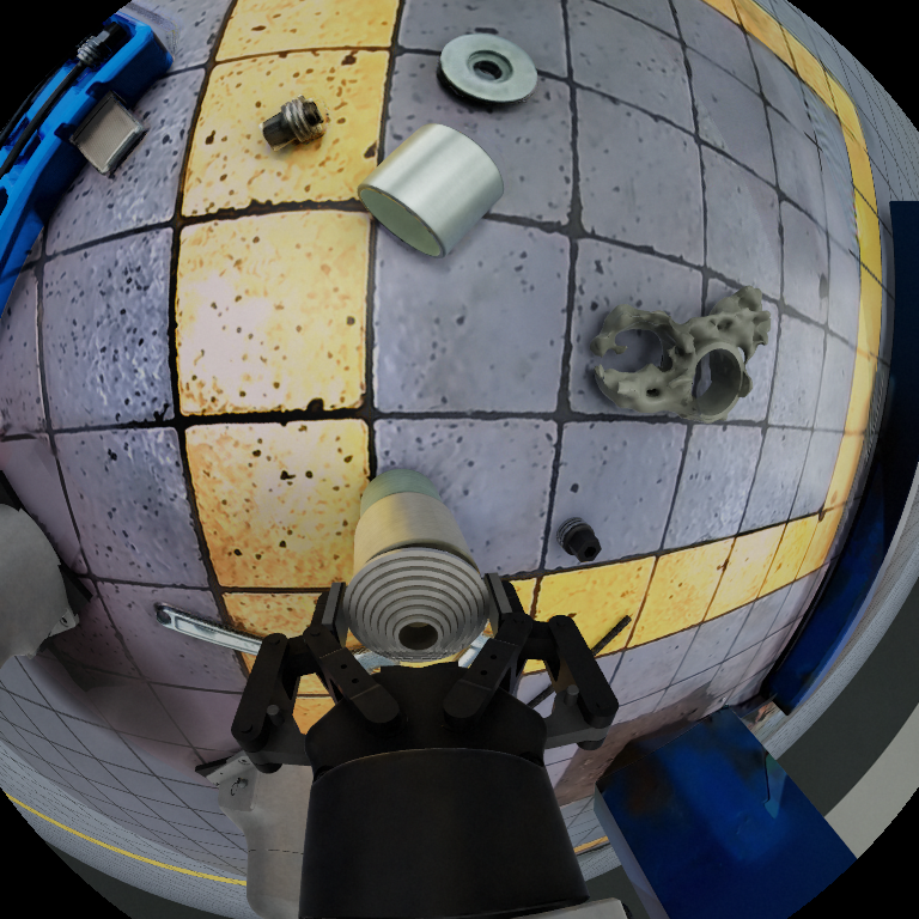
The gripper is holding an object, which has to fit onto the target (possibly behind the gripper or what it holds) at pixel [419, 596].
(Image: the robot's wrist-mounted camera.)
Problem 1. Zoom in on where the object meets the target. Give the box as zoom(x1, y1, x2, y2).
zoom(290, 490, 550, 750)
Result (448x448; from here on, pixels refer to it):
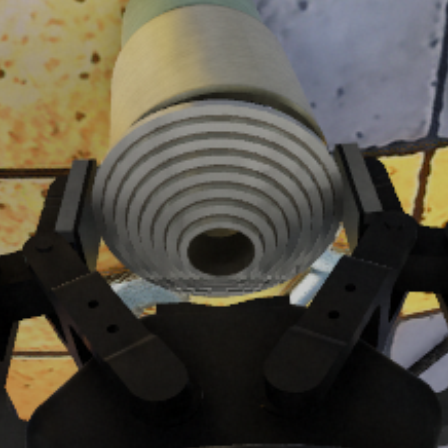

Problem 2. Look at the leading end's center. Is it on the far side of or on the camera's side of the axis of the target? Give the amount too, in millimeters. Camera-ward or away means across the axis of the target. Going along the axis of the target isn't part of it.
Far side, 2.2 mm

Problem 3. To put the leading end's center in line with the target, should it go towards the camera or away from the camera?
Towards

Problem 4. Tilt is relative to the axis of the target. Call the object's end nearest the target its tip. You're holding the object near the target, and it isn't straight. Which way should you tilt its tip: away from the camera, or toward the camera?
toward

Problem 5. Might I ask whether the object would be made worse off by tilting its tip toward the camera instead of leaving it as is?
No
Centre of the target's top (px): x=222, y=183
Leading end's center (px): x=218, y=205
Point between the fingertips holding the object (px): x=216, y=173
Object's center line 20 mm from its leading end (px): x=221, y=250
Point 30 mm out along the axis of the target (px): x=237, y=250
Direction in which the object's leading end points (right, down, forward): [-0.12, -0.30, 0.95]
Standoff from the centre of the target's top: 7.5 mm
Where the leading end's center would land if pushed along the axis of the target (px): x=215, y=190
